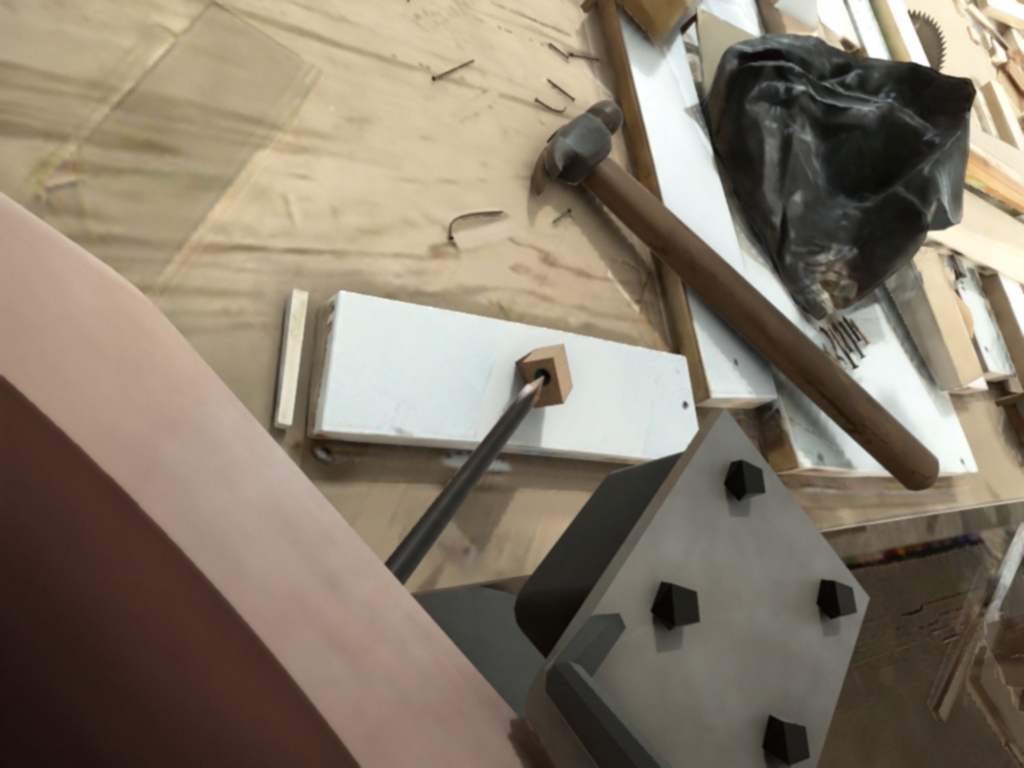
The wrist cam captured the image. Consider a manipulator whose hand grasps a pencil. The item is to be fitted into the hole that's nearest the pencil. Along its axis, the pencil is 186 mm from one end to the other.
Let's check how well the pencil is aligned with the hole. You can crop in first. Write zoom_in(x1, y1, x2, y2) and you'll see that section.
zoom_in(490, 330, 590, 430)
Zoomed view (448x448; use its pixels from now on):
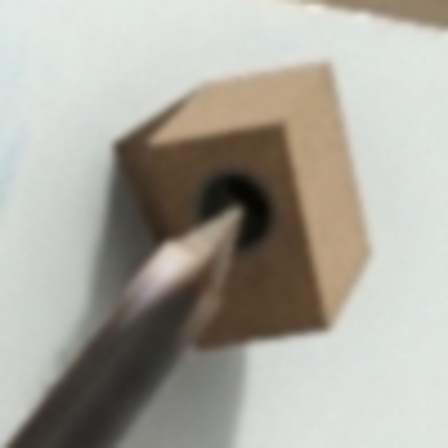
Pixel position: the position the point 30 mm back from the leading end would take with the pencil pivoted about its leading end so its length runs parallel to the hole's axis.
[168, 306]
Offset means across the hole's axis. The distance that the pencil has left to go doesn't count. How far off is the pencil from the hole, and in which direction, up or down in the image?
2 mm up
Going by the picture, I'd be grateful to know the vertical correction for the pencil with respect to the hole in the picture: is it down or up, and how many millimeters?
Down, 2 mm
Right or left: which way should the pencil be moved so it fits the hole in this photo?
left
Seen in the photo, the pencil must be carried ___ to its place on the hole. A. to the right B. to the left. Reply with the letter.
B
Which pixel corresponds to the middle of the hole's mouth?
[235, 211]
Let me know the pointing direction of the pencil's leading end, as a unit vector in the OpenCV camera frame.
[0.36, -0.42, 0.83]
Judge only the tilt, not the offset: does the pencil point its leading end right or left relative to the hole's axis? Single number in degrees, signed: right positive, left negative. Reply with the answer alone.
8
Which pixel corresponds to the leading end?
[238, 212]
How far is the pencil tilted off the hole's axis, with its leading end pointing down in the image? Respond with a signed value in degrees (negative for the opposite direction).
-10
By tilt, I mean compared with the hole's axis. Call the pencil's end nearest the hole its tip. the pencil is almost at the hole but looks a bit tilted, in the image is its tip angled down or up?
its tip is angled up.
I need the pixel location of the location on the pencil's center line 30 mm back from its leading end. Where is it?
[121, 364]
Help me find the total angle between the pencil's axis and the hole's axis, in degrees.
13 degrees
